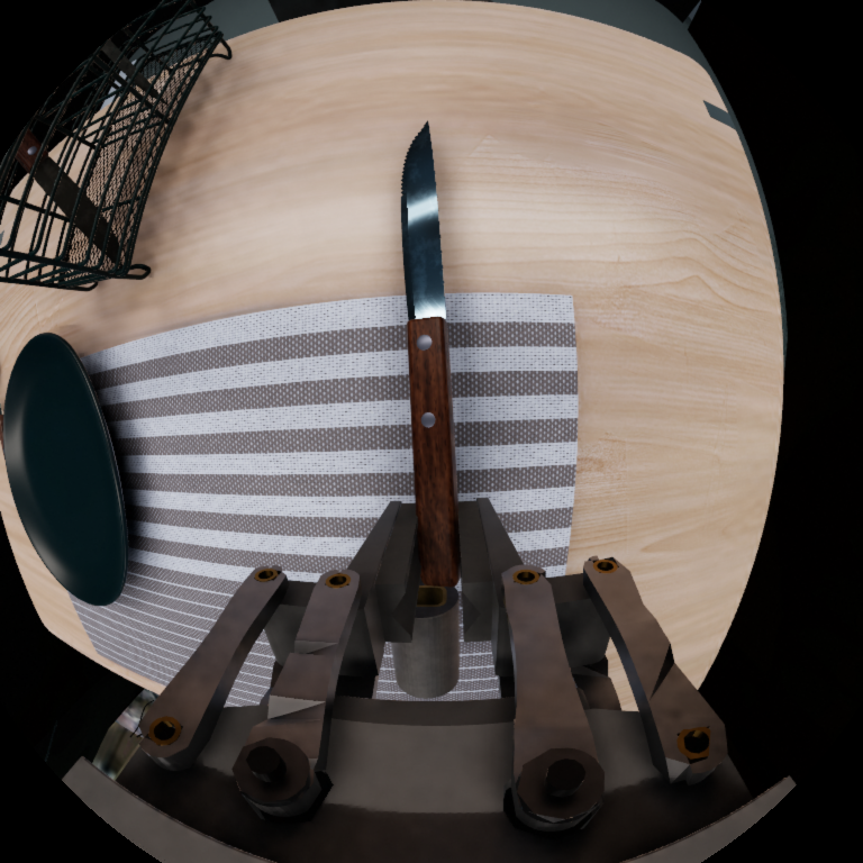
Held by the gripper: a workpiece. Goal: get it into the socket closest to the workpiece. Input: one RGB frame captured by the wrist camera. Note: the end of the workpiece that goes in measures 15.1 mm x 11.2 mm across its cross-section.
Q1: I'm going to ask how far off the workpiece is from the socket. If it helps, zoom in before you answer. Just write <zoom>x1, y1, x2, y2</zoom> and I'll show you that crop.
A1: <zoom>300, 410, 540, 650</zoom>
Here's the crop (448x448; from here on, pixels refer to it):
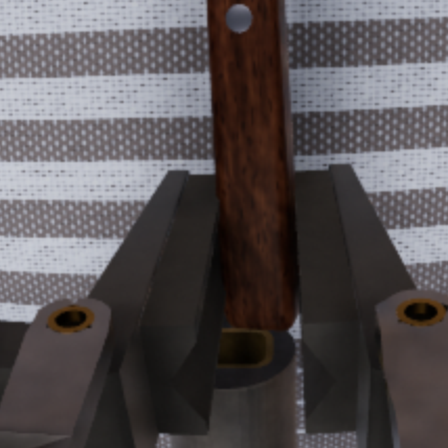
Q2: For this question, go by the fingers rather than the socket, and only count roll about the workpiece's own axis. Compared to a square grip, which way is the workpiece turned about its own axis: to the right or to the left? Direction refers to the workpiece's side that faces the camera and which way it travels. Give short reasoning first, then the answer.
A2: Across its leading end, its midline runs from (231, 322) to (295, 326)
Square in the fingers, that would run from (230, 325) to (296, 323)
So it's rolled about 13° to the left
Final answer: left
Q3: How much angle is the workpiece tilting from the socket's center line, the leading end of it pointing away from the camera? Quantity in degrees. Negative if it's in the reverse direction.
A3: -8
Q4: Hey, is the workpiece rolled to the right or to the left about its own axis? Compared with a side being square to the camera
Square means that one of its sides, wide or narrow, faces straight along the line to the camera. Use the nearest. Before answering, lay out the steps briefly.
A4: Across its leading end, its midline runs from (231, 322) to (295, 326)
Square to the camera, that would run from (230, 326) to (296, 322)
So it's rolled about 16° to the left
Final answer: left
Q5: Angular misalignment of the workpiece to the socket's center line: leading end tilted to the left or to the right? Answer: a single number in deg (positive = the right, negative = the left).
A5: 1
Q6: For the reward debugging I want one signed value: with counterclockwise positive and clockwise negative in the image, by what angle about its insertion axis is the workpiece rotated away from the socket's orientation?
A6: -14°
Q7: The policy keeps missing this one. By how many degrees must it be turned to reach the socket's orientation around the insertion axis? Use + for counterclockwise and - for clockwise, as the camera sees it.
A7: 14°
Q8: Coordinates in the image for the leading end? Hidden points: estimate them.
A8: (263, 324)
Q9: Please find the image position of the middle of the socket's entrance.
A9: (227, 347)
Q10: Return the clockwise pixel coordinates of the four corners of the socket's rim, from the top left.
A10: (192, 331), (266, 331), (265, 364), (185, 364)
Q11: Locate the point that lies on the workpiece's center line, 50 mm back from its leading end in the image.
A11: (250, 84)
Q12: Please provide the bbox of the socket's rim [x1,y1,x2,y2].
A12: [185, 331, 266, 364]
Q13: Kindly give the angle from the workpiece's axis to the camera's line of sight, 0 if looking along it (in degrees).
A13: 64°
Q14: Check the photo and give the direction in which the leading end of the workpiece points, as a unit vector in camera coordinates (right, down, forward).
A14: [0.05, 1.00, 0.01]
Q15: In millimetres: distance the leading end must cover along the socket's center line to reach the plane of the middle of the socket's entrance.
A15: 5.6 mm
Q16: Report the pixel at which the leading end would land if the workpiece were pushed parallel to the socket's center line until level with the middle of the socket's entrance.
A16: (264, 346)
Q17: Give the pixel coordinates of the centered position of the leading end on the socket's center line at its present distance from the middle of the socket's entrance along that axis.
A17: (226, 326)
